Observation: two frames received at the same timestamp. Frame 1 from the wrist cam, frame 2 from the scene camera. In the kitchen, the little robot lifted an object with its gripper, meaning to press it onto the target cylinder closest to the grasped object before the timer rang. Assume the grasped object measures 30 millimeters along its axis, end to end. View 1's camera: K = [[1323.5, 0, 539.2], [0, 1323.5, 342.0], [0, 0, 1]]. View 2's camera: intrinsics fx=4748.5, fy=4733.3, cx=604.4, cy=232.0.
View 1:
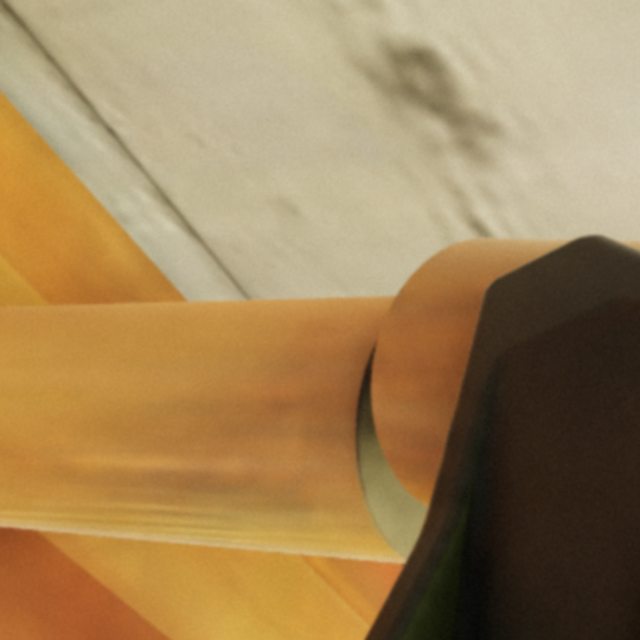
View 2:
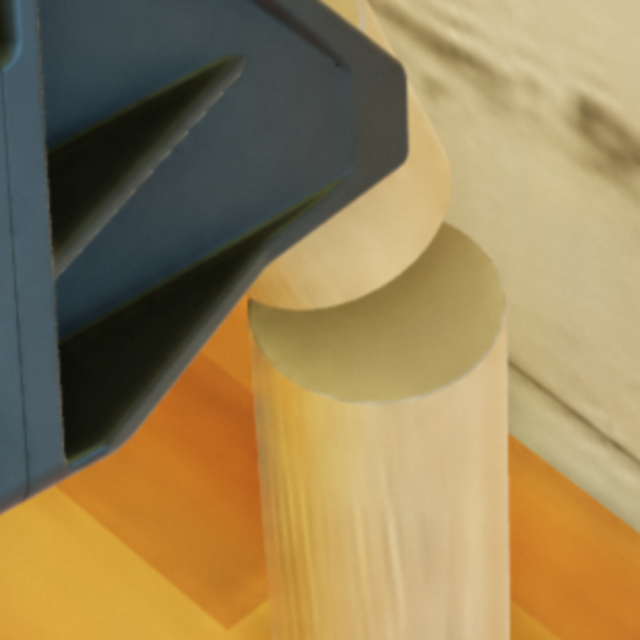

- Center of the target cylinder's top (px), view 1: [439, 429]
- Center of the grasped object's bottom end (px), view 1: [484, 378]
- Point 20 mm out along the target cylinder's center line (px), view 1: [602, 434]
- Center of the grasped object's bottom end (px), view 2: [331, 207]
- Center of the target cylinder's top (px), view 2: [376, 303]
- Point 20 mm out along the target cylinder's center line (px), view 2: [371, 187]
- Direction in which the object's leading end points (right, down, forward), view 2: [0.29, 0.59, 0.75]
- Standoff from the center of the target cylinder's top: 9.4 mm
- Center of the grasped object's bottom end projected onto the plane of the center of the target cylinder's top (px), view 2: [334, 261]
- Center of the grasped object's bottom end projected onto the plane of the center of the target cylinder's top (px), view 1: [409, 378]
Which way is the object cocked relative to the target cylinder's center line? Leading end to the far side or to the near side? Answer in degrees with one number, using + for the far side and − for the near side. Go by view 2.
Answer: 1.4
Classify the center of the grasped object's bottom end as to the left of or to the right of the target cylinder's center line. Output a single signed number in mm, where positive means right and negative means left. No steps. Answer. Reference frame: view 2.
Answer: -4.6
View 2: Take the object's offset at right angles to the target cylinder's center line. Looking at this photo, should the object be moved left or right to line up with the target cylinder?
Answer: It should be moved right.
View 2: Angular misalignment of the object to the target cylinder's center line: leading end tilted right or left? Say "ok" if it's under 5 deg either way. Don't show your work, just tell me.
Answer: Right
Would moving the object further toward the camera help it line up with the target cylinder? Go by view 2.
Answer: Yes
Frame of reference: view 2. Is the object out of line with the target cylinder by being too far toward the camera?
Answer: No
